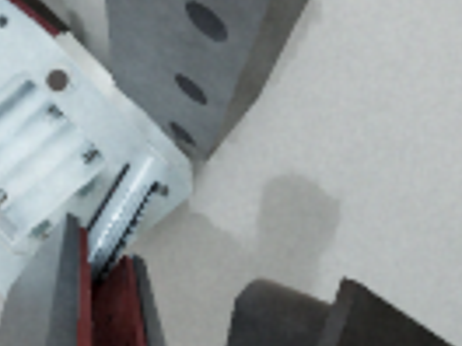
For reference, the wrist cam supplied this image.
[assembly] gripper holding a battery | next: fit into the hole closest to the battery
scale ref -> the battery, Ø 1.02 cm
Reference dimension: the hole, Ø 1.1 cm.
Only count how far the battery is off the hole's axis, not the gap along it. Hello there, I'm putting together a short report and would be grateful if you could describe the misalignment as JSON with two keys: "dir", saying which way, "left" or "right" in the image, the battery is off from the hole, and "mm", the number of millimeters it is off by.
{"dir": "right", "mm": 3.9}
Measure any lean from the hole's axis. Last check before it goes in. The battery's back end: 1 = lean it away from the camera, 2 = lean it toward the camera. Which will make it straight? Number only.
2
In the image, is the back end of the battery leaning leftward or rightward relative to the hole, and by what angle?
Rightward, 10.2°
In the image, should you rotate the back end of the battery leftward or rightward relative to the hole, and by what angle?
Leftward, 10.2°
